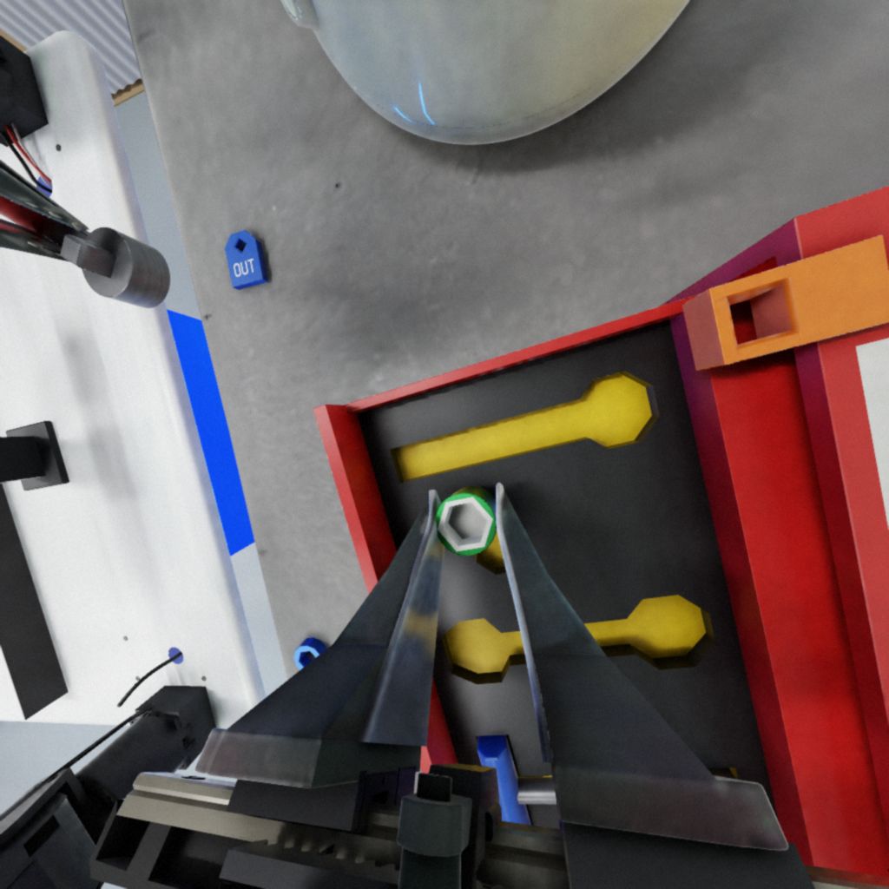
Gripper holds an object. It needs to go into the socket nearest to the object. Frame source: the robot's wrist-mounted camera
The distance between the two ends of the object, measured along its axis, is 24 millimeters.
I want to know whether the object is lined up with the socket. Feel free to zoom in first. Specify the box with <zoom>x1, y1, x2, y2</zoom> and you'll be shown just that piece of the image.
<zoom>330, 390, 580, 640</zoom>
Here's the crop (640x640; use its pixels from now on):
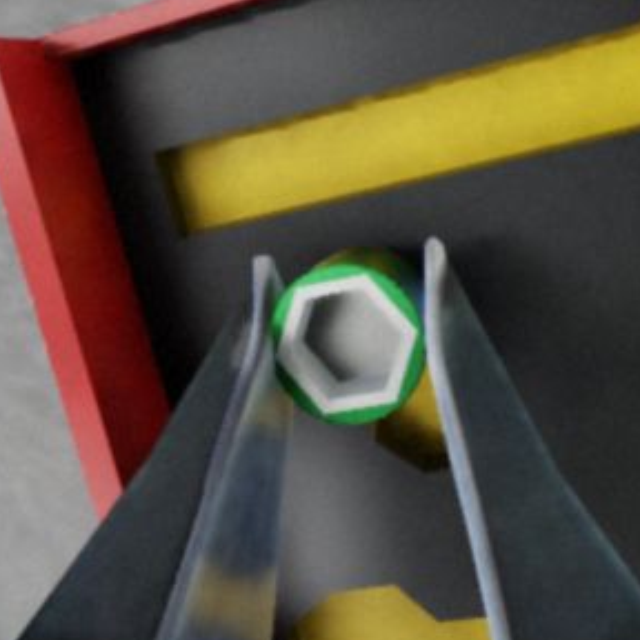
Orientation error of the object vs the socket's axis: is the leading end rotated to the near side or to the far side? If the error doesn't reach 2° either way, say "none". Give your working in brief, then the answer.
Leading end at [366, 312]
20 mm back along its center line: [349, 337]
If it were straight, that would be at [353, 359]
The difference has a component of 19.9 px to the near side
At about 6.72 px/mm, that's 19.9 / 6.72 = 3.0 mm
Its back end leans asin(3.0 / 20) = 9° that way, so its leading end points to the far side
So: far side
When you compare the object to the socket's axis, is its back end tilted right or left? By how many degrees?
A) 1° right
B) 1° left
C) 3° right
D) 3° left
D
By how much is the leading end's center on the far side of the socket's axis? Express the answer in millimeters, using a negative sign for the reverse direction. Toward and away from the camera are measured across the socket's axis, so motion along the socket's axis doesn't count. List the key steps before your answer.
Leading end at [366, 312], socket at [434, 402]
Gap along the axis ≈ 3.6 mm
Pushed straight in, it lands at [368, 305]
Its miss has a component of 85.2 px to the near side
Scale that way ≈ 5.54 px/mm
Offset = 85.2 / 5.54 = 15.4 mm
So: -15.4
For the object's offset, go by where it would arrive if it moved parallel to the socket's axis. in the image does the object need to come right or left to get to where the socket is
right
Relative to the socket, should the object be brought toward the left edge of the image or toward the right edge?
It should be brought toward the right edge.
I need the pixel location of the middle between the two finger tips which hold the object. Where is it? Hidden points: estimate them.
[354, 278]
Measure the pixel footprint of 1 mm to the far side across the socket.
5.5
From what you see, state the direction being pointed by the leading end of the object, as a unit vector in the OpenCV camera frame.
[0.22, 0.04, 0.98]
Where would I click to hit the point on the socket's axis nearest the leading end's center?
[434, 412]
